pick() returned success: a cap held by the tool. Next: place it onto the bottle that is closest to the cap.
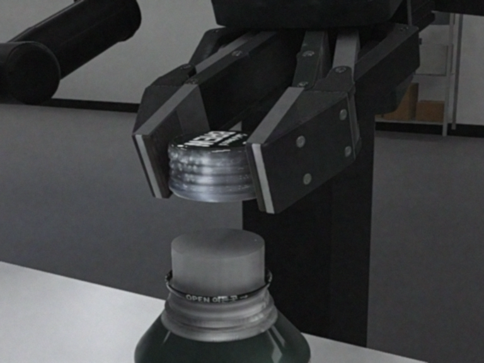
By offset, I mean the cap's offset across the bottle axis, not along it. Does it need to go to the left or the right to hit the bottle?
left
